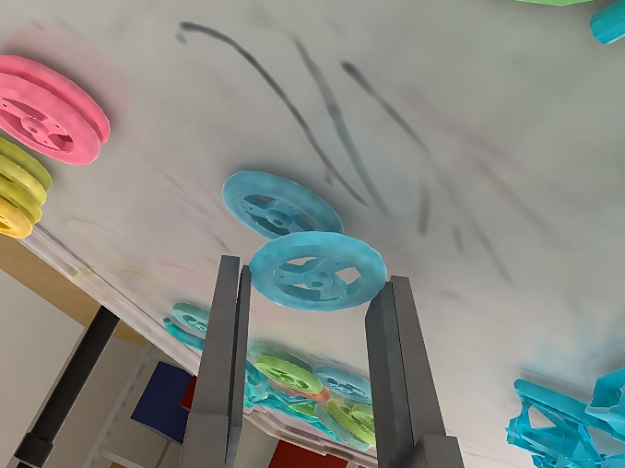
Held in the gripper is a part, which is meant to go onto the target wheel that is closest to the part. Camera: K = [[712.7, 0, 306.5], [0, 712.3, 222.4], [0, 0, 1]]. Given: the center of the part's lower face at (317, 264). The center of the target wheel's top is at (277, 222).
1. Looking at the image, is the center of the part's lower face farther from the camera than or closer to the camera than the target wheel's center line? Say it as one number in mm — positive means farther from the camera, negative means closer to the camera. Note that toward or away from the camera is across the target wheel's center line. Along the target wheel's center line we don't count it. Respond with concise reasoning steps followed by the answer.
Leading end at (317, 264), target wheel at (277, 222)
Gap along the axis ≈ 7.5 mm
Pushed straight on, it lands at (330, 236)
Its miss has a component of 9.0 px closer to the camera
Scale that way ≈ 1.64 px/mm
Offset = 9.0 / 1.64 = 5.5 mm
Answer: -5.5
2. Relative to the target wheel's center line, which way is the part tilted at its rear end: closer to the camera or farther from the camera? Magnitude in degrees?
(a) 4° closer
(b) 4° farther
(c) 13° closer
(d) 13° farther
c
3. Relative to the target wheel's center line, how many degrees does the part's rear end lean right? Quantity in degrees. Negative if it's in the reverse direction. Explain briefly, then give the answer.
Leading end at (317, 264)
10 mm back along its center line: (316, 304)
If it were straight, that would be at (300, 304)
The difference has a component of 14.3 px right
At about 4.61 px/mm, that's 14.3 / 4.61 = 3.1 mm
Its rear end leans asin(3.1 / 10) = 18° that way, so its leading end points left
Answer: 18
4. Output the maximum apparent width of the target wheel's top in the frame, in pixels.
127
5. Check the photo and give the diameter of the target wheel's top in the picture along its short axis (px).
47
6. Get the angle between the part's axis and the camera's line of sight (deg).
59
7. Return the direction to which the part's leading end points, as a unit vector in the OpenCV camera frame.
[0.04, -0.83, 0.56]
